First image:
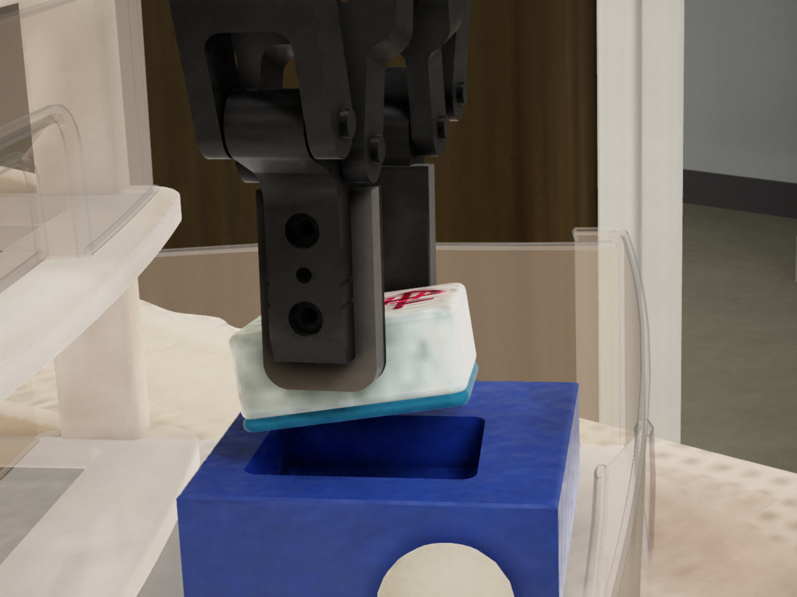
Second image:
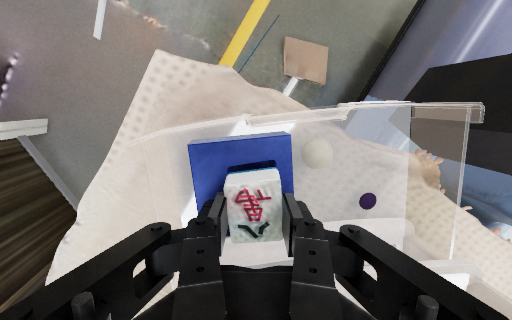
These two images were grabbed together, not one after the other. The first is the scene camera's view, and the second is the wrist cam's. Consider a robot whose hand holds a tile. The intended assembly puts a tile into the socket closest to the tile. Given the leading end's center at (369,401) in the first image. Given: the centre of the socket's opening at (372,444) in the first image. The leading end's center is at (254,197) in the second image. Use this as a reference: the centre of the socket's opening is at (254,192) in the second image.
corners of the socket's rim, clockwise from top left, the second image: (226,164), (276,159), (280,218), (233,224)
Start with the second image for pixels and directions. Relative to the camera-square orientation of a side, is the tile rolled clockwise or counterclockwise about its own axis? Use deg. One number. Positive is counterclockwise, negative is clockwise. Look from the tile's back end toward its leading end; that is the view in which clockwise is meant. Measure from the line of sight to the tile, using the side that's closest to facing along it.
5
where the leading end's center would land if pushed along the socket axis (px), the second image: (253,193)
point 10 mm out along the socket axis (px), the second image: (255,197)
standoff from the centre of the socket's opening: 9.0 mm
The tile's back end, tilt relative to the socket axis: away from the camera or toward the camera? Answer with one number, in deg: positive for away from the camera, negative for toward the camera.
7
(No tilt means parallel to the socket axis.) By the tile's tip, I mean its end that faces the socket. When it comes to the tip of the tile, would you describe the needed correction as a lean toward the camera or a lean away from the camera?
Away
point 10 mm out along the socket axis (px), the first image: (370,397)
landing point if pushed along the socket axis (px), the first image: (371,443)
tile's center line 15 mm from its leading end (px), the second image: (254,210)
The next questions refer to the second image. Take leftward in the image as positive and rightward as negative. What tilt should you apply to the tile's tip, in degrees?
8°
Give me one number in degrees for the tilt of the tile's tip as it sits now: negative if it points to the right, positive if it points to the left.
-8°
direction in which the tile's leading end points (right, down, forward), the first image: [0.16, 0.98, 0.14]
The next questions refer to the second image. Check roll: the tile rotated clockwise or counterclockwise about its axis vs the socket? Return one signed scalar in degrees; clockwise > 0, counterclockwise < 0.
0
